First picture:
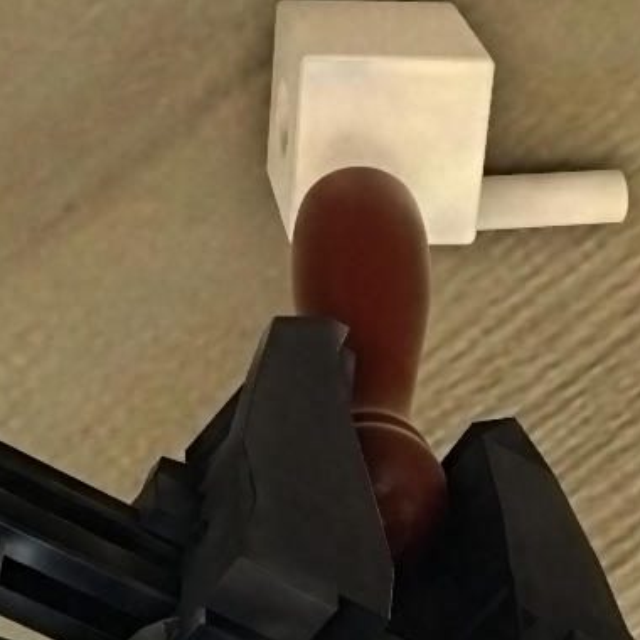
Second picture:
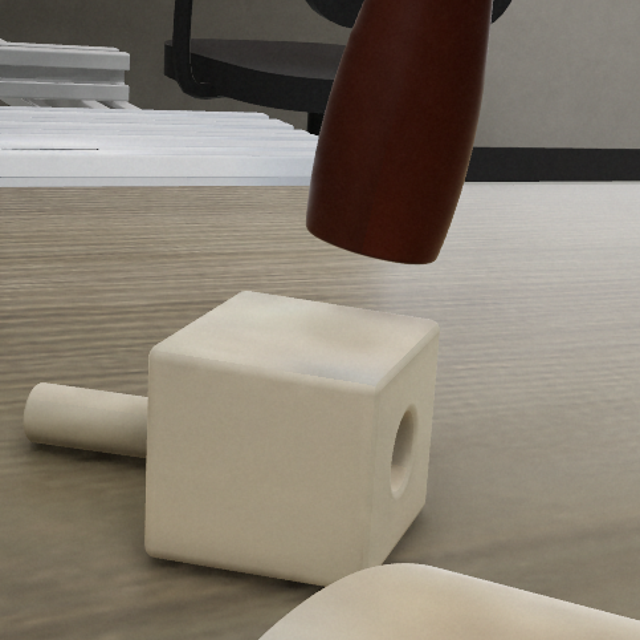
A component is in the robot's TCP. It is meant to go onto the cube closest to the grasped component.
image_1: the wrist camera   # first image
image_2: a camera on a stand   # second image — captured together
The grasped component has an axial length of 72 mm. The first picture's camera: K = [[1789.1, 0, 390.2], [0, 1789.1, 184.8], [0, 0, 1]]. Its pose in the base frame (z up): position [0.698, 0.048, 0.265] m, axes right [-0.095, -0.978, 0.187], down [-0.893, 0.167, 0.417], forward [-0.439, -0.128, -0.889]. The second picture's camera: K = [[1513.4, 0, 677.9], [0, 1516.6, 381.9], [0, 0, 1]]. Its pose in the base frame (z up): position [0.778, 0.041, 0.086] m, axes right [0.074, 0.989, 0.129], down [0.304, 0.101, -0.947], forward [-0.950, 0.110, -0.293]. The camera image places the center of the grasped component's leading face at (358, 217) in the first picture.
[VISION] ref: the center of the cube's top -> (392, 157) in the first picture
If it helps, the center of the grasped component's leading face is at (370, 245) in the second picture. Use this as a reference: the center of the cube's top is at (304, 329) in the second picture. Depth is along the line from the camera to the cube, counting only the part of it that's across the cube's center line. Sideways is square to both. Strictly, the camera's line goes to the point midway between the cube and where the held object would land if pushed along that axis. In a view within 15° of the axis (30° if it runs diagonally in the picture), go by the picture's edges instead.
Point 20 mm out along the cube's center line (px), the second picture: (313, 177)

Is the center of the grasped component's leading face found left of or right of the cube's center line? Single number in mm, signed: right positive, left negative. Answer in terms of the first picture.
-8
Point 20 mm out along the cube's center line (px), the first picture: (419, 216)
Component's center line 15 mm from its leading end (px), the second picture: (398, 133)
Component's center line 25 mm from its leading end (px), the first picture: (362, 313)
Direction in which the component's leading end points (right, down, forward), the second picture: [-0.28, 0.93, 0.22]
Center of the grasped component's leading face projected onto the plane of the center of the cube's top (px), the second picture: (364, 329)

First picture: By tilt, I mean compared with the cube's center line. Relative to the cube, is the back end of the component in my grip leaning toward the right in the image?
No
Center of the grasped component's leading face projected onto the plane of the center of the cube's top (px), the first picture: (345, 183)

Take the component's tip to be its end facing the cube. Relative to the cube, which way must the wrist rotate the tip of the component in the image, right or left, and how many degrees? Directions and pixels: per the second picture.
Right, 10 degrees
